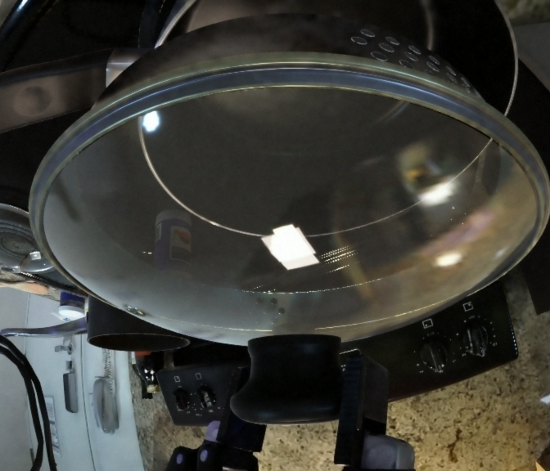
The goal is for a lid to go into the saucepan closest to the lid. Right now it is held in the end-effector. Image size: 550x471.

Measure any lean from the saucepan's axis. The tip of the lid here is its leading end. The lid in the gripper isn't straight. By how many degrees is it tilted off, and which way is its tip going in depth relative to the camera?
2°, tip away from the camera
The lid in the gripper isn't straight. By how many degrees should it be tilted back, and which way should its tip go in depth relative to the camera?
2°, tip toward the camera
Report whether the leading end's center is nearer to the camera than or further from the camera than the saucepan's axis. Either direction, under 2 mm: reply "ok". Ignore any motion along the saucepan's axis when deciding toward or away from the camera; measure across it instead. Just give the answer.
Further
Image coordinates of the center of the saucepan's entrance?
[350, 139]
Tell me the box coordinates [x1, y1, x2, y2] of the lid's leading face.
[76, 15, 502, 291]
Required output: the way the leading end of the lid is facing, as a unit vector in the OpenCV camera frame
[-0.06, -0.88, 0.47]
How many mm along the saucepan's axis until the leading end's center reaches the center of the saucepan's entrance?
38 mm
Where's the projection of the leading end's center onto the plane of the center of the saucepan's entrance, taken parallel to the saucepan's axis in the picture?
[278, 167]
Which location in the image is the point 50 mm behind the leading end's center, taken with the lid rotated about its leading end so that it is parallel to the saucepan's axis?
[312, 335]
